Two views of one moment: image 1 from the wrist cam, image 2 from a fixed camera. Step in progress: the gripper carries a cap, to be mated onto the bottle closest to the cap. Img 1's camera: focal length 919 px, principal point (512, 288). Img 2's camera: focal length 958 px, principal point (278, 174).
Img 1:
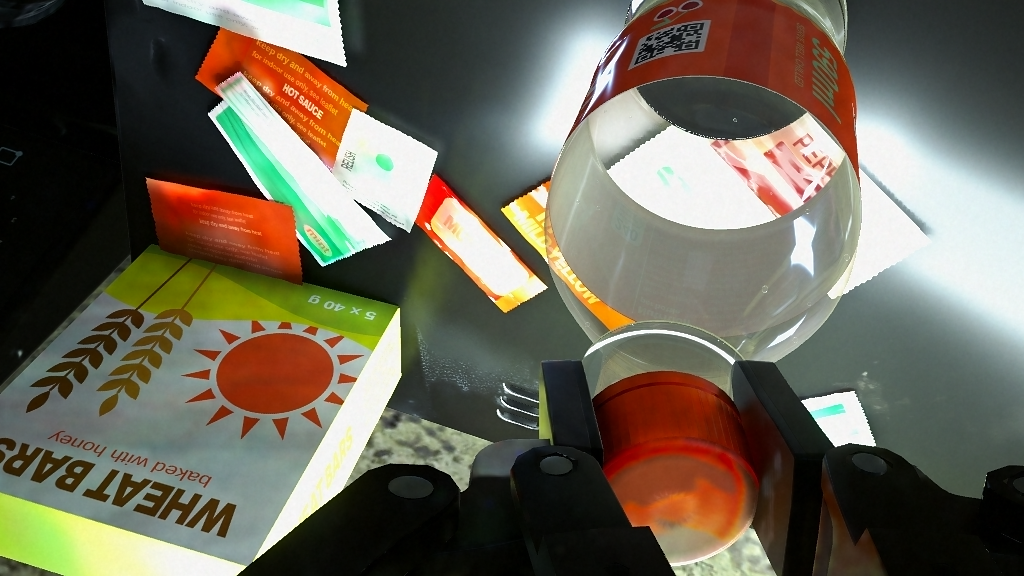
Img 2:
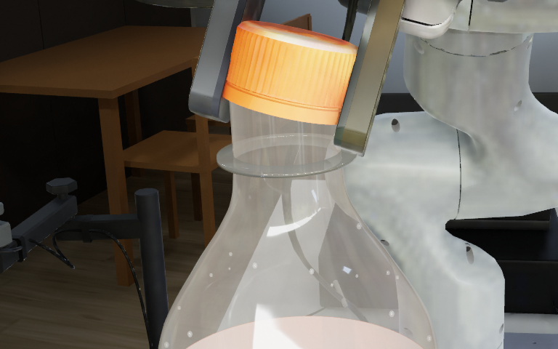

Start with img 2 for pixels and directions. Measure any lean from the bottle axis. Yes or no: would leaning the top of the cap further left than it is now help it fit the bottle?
yes

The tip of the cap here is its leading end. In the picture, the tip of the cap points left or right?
left

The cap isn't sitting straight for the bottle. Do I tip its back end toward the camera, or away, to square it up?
Toward

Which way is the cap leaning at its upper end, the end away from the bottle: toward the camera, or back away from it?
Back away from it

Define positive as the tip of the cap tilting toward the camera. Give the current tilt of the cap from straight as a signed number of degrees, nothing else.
4
